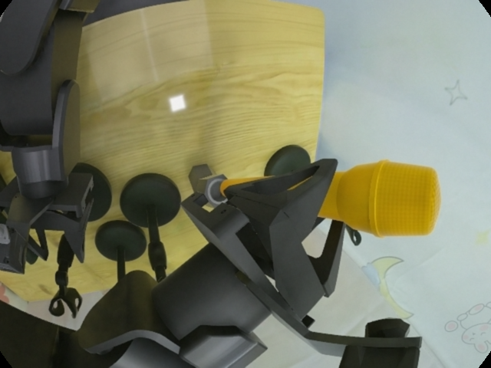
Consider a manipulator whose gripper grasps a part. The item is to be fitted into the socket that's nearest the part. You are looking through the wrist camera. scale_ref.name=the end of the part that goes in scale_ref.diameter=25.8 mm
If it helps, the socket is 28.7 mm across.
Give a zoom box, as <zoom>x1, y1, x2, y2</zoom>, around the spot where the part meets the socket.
<zoom>180, 140, 280, 240</zoom>
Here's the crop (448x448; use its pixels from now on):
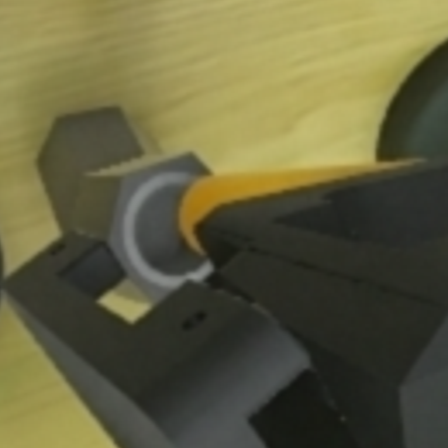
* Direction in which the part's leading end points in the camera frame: [-0.53, -0.02, 0.85]
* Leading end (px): (213, 215)
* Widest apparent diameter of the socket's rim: 94 px
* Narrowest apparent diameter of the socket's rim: 85 px
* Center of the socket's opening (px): (177, 229)
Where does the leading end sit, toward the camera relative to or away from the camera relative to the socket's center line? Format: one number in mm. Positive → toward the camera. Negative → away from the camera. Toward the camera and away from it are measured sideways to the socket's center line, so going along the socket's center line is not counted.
-6.4
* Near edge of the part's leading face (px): (177, 212)
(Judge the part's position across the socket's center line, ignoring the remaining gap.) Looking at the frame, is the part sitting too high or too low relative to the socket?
Too high
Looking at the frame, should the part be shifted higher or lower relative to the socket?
Lower
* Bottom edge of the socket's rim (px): (173, 276)
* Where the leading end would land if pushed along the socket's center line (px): (197, 214)
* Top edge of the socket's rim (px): (180, 183)
